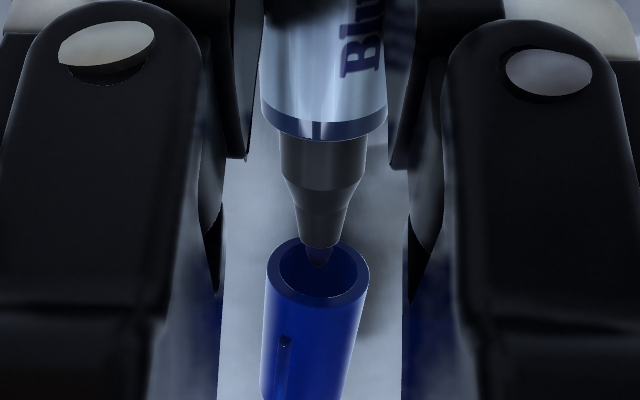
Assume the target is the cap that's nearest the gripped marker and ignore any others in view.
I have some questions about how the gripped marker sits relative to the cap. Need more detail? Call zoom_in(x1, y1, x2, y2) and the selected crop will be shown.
zoom_in(200, 130, 390, 320)
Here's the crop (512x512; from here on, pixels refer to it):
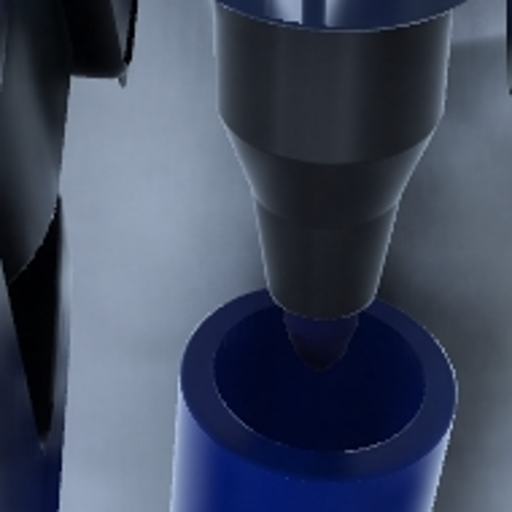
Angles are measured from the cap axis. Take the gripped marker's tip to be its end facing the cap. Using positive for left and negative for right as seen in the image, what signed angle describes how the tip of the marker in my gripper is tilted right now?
-5°
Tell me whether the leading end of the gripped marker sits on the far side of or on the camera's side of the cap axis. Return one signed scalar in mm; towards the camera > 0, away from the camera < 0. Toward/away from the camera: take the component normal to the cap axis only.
-0.6
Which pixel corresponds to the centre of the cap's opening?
(319, 373)
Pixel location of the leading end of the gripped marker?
(319, 365)
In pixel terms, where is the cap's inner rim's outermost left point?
(213, 357)
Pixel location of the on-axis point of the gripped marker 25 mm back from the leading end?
(332, 36)
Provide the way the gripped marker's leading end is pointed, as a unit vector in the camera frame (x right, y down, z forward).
[-0.03, 0.79, 0.61]
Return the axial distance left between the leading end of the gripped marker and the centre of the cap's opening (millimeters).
0.1 mm
